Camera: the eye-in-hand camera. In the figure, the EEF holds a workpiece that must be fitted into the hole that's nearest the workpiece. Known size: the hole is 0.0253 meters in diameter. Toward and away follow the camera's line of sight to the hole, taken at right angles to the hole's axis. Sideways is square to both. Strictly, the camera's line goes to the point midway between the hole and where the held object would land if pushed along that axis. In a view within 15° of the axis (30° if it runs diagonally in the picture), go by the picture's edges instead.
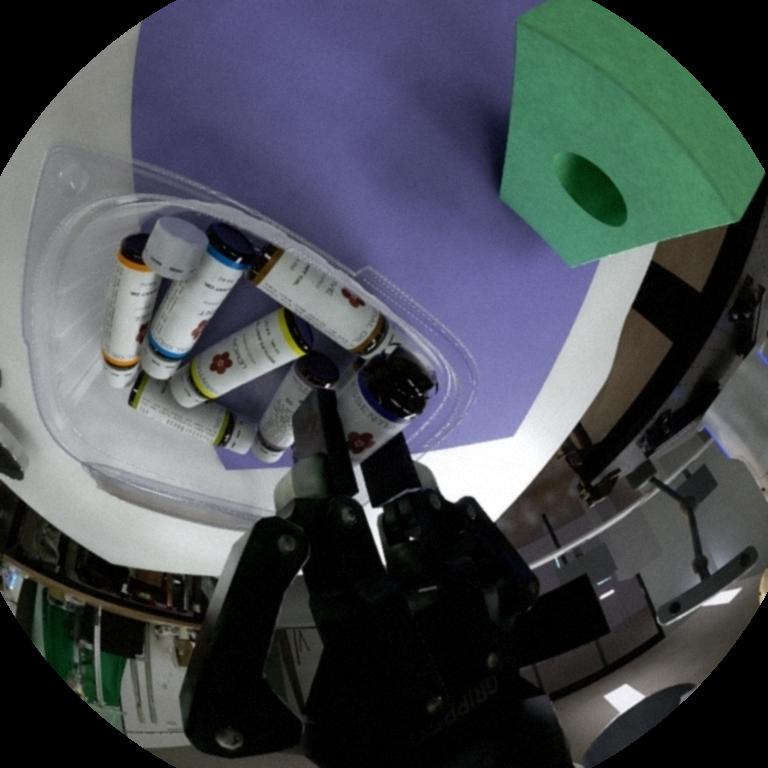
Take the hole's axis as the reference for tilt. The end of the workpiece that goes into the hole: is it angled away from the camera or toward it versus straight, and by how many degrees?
Toward the camera, 11°
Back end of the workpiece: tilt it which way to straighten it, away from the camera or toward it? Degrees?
Toward the camera, 11°
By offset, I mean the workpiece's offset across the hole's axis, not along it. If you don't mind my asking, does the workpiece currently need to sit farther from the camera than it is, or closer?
closer
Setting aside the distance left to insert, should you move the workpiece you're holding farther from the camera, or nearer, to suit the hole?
Nearer
